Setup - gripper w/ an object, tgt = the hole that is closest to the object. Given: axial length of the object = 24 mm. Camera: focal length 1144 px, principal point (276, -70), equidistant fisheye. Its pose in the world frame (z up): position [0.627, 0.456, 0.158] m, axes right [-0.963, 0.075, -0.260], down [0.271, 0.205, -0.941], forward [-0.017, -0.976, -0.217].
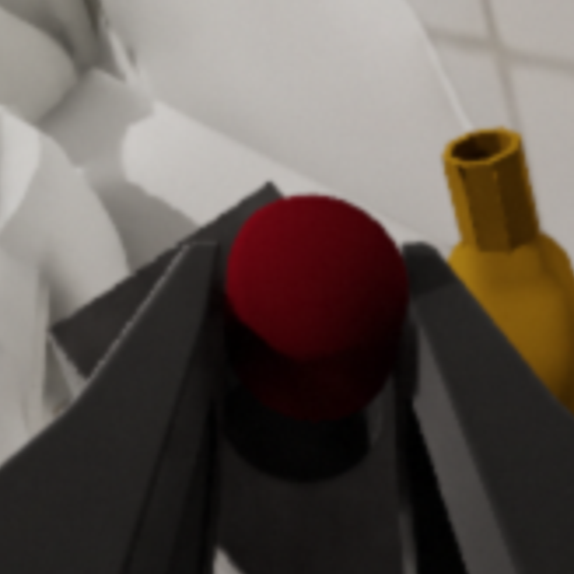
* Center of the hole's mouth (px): (296, 403)
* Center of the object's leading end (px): (309, 338)
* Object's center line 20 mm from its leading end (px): (334, 286)
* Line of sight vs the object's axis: 14°
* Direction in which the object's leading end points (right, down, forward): [-0.08, 0.55, 0.83]
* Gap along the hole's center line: 18.0 mm
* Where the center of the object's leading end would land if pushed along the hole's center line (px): (300, 393)
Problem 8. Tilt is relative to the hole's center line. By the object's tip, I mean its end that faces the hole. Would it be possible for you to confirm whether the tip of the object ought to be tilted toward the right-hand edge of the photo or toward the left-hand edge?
It ought to be tilted toward the right-hand edge.
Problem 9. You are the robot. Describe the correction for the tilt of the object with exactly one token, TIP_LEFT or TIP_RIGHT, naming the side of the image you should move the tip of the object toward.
TIP_RIGHT
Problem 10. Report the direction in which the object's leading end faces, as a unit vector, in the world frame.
[0.21, -0.71, -0.67]
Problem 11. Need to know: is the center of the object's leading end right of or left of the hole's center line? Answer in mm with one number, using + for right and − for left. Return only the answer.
+0.3
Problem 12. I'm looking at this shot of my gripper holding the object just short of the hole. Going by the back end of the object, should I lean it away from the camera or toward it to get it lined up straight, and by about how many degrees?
Away from the camera, 8°
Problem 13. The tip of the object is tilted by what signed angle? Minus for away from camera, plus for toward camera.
-8°
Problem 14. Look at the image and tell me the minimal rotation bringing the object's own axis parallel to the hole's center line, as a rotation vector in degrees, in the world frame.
[9, 2, 1]
